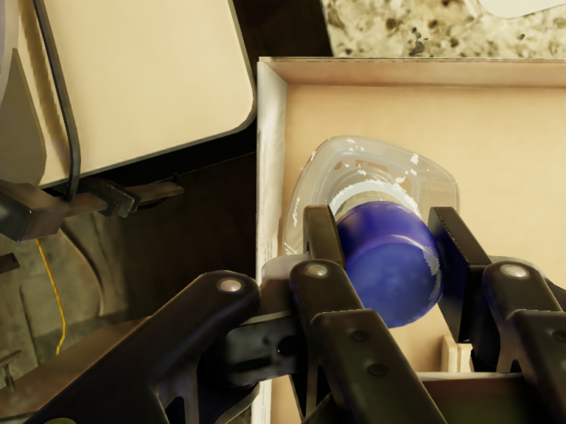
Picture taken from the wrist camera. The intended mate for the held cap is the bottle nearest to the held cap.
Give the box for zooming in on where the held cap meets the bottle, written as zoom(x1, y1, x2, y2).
zoom(290, 150, 440, 300)
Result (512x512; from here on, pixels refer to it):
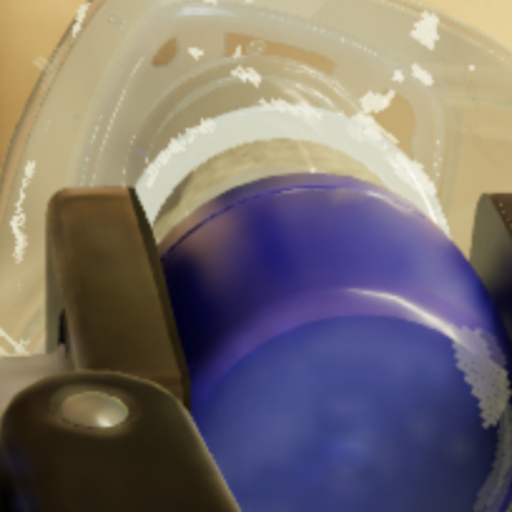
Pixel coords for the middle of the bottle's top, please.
x=287, y=296
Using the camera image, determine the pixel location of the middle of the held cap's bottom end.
x=294, y=329
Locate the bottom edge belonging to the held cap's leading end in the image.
x=281, y=481
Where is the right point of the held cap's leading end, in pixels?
x=470, y=319
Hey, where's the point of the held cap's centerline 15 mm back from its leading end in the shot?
x=330, y=417
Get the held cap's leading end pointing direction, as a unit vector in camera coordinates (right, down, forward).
[-0.04, -0.40, 0.91]
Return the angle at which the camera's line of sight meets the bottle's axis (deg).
6
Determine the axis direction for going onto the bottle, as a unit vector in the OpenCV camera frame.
[0.12, -0.07, 0.99]
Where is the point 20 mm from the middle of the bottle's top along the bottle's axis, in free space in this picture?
x=295, y=323
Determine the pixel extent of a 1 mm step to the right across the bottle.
11.5
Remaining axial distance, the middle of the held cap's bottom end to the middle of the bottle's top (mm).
Can't tell exactly when looking along the axis: probably 0 to 18 mm. A look from the side would help.
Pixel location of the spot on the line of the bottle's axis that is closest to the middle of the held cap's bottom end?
x=290, y=307
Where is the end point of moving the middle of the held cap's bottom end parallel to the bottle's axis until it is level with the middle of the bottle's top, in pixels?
x=290, y=317
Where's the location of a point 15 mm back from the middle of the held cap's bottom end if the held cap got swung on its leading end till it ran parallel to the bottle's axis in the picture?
x=301, y=353
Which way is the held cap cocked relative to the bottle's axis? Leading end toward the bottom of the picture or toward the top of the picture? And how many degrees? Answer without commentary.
20° up
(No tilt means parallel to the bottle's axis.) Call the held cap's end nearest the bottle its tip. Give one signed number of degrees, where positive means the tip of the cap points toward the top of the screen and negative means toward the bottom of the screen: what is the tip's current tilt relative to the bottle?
20
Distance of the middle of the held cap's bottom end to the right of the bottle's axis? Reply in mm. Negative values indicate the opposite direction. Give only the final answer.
+0.4
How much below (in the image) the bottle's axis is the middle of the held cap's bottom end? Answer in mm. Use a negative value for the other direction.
+1.8
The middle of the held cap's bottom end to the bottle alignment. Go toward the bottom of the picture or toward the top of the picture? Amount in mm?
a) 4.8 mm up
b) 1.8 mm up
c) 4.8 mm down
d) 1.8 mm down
b
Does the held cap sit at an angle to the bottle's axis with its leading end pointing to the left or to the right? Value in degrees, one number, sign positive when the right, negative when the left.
-9
